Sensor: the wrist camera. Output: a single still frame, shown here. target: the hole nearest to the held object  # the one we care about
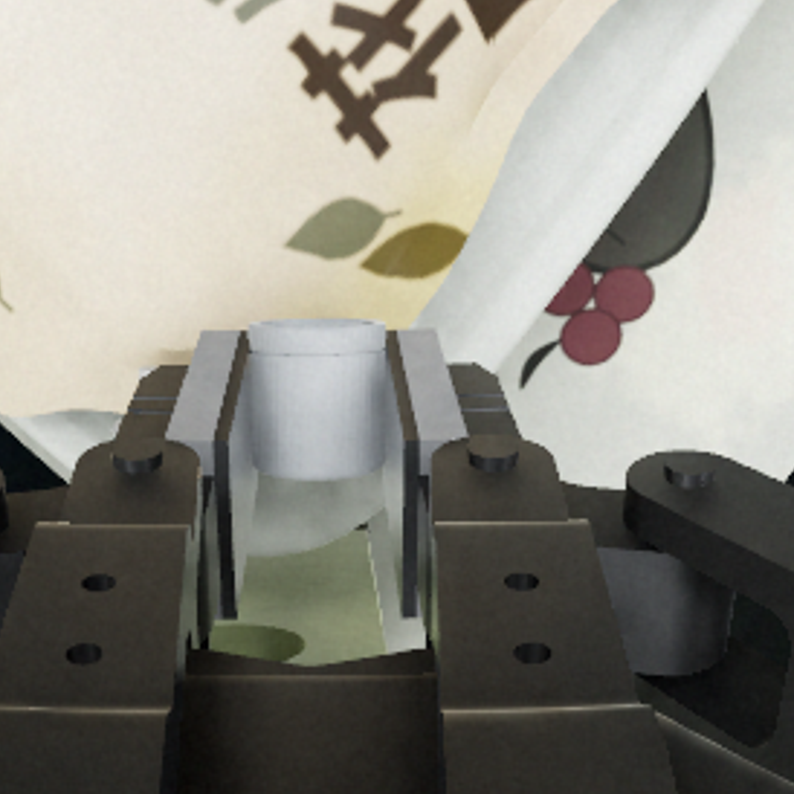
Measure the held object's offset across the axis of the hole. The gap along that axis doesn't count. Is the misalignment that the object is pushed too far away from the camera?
No
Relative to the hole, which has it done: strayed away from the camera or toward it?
toward
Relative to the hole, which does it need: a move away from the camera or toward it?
away
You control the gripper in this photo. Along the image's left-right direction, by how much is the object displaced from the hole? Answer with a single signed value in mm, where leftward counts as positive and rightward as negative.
-11 mm
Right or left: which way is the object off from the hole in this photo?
It's off to the right.
